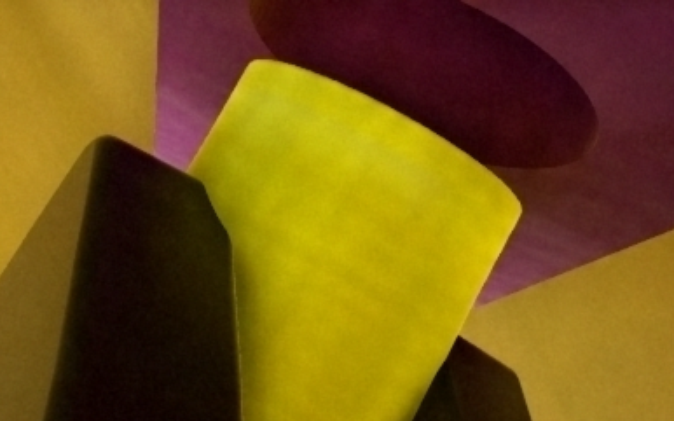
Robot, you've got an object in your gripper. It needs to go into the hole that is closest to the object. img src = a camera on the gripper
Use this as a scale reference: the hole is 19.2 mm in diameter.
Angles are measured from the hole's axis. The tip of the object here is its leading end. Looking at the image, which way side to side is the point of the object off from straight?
Right

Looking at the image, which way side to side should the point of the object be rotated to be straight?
Left

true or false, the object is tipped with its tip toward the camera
true

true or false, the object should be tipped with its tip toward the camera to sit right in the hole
false

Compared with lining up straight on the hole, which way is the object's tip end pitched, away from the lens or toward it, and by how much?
Toward the lens, 9°
